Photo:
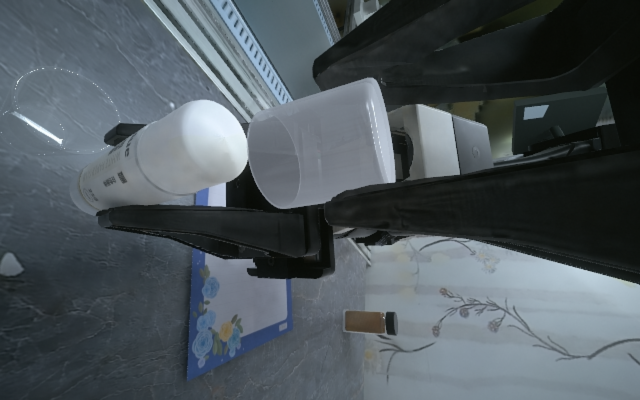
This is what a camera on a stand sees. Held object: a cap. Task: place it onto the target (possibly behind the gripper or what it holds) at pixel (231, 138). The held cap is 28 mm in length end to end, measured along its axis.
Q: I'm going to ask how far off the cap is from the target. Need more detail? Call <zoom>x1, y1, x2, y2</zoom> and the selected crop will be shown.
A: <zoom>220, 20, 470, 270</zoom>
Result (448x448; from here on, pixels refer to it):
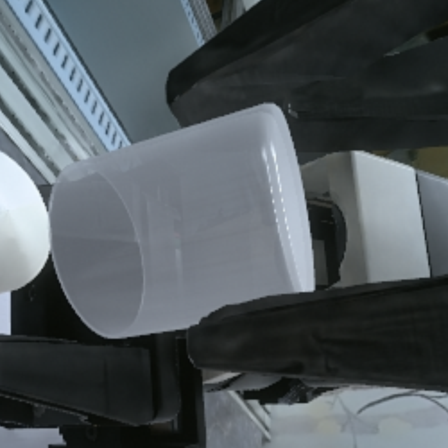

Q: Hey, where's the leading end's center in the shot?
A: (103, 251)

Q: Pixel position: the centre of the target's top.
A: (21, 212)

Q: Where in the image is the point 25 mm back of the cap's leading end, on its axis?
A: (274, 213)

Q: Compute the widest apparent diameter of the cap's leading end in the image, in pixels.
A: 181 px

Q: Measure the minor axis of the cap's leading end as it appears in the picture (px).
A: 89 px

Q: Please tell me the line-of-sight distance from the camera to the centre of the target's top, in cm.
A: 8.0 cm

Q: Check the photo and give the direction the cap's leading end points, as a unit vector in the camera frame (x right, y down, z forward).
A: [-0.92, 0.14, 0.38]

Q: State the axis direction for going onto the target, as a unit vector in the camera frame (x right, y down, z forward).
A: [-0.91, 0.13, 0.41]

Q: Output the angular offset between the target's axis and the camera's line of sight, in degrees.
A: 51 degrees

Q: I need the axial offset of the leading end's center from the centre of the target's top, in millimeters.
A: 13.8 mm

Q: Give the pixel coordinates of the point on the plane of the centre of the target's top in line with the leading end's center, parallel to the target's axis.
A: (30, 268)
